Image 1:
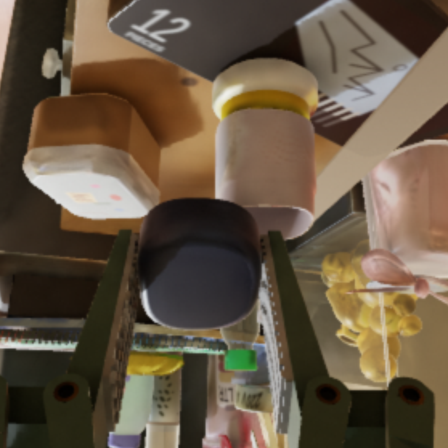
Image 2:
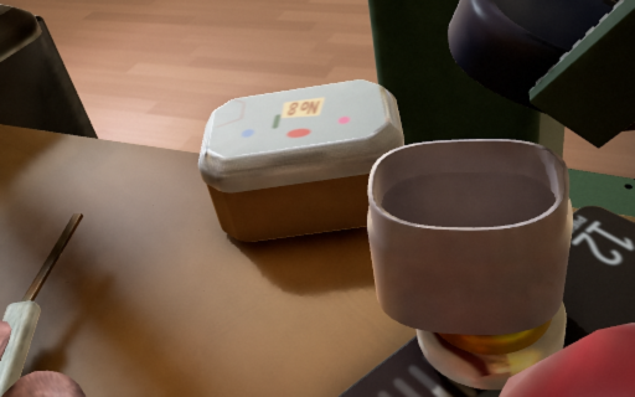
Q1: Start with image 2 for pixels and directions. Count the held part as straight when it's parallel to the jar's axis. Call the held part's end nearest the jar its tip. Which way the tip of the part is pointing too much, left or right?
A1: It points too much to the left.
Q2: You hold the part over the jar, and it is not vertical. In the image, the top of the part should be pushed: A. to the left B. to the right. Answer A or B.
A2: A
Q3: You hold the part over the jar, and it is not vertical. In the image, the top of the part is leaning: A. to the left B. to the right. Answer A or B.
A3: B
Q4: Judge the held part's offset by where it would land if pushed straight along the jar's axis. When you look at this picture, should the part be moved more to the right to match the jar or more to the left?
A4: left
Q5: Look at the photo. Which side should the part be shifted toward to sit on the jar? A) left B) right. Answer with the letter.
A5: A
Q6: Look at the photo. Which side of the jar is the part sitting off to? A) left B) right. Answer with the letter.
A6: B
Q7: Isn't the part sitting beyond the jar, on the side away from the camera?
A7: Yes
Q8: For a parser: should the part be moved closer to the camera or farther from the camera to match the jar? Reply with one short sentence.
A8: It should be moved closer to the camera.
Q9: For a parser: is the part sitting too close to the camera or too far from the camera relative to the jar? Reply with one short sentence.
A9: It is too far from the camera.
